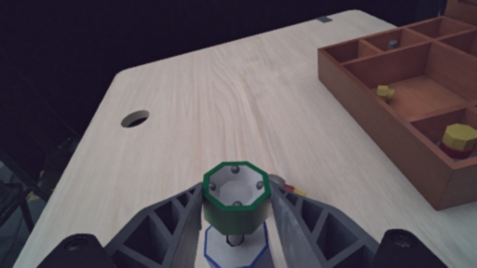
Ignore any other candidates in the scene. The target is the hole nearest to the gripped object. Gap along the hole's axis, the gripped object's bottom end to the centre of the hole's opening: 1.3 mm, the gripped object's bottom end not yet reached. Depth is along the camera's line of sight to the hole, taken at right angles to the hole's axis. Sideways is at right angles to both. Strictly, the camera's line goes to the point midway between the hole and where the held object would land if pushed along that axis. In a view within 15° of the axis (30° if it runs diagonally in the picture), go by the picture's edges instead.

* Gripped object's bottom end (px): (235, 241)
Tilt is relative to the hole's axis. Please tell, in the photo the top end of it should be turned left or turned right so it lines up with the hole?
left
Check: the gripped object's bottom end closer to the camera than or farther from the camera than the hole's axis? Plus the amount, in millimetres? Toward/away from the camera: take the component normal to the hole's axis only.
Closer, 2.7 mm
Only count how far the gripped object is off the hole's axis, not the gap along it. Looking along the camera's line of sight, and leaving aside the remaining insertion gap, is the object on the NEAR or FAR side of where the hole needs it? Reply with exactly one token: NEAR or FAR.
NEAR
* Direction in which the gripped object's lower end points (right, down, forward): [-0.02, 0.81, 0.58]
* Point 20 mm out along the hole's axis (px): (227, 217)
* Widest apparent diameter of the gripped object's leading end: 12 px
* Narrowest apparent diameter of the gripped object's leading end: 11 px
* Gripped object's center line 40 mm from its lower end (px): (236, 190)
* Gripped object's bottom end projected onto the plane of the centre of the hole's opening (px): (235, 242)
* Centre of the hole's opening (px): (235, 237)
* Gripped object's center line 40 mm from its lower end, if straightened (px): (216, 195)
